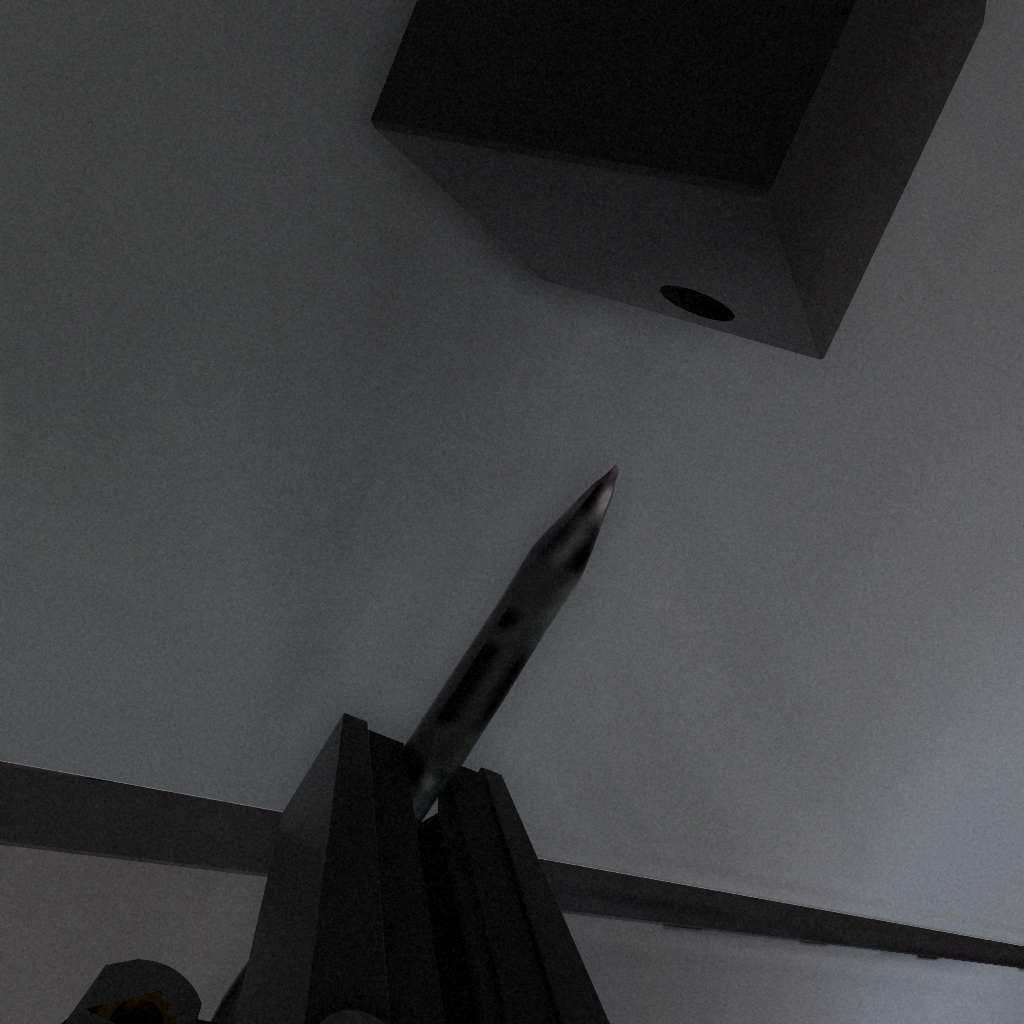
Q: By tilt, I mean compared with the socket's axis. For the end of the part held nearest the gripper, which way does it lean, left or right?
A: left

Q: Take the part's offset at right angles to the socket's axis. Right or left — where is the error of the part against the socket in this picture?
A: Left

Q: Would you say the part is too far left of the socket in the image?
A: Yes

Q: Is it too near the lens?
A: No
